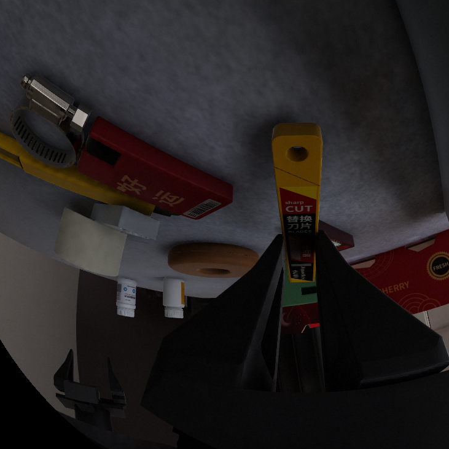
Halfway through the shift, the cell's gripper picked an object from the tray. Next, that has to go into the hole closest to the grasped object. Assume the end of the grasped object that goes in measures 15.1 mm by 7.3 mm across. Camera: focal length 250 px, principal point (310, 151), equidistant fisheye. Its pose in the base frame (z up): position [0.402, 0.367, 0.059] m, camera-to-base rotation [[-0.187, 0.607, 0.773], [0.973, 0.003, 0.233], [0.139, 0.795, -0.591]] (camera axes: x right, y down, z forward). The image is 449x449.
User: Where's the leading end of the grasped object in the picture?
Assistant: (301, 277)
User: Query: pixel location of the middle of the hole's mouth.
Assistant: (308, 290)
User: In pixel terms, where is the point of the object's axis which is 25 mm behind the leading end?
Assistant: (301, 259)
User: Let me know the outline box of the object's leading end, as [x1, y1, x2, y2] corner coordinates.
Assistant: [289, 271, 314, 282]
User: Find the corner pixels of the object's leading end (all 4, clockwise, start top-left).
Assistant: (289, 272), (314, 271), (314, 282), (289, 282)
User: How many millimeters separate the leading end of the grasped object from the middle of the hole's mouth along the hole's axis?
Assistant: Can't tell exactly from nearly end-on: probably 99 to 127 mm. A look from the side would help.
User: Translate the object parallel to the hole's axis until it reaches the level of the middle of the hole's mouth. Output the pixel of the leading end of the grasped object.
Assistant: (308, 290)
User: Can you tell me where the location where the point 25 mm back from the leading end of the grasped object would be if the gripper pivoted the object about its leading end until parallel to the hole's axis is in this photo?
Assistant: (298, 270)
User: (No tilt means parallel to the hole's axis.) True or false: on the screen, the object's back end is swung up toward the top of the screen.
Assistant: True
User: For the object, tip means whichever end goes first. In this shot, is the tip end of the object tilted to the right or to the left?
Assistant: It's tilted to the left.
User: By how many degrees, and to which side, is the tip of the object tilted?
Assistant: 2° to the left
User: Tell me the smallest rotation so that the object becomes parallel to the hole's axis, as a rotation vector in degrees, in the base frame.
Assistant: [-3, 15, 4]
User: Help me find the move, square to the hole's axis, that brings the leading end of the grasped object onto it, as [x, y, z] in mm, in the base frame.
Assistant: [0.0, 0.0, -0.7]
